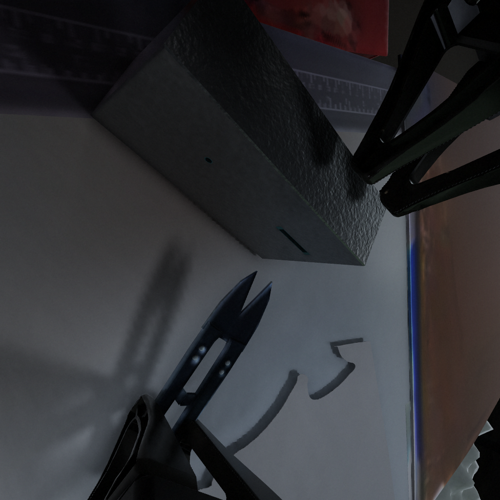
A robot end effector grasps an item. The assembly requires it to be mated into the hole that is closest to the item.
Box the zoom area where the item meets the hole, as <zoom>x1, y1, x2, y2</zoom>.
<zoom>120, 160, 420, 460</zoom>
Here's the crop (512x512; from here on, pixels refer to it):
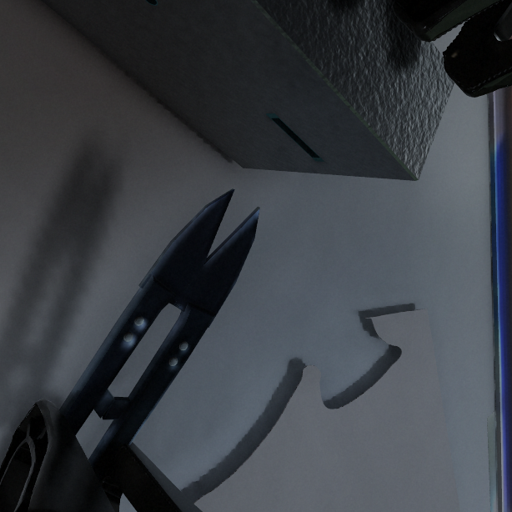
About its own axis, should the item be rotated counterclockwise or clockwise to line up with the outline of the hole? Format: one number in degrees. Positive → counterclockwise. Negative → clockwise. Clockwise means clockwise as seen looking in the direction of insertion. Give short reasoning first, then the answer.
Across its leading end, its midline runs from (231, 187) to (260, 208)
Matched to the hole, that would run from (233, 188) to (258, 207)
So it's rolled about 13° counterclockwise
Answer: -13
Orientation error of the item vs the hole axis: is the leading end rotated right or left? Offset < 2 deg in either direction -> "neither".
right
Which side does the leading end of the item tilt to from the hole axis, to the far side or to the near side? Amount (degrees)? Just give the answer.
12 deg to the near side
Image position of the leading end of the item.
(246, 198)
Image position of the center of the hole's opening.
(296, 138)
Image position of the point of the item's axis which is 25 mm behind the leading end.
(197, 272)
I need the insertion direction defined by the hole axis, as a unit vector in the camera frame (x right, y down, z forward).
[0.43, -0.85, 0.32]
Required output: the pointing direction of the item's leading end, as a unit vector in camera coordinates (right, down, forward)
[0.55, -0.83, 0.11]
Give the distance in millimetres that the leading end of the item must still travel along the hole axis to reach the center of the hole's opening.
22.6 mm
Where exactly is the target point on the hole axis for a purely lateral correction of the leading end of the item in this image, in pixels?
(265, 205)
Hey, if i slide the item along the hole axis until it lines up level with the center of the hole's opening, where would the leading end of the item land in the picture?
(277, 132)
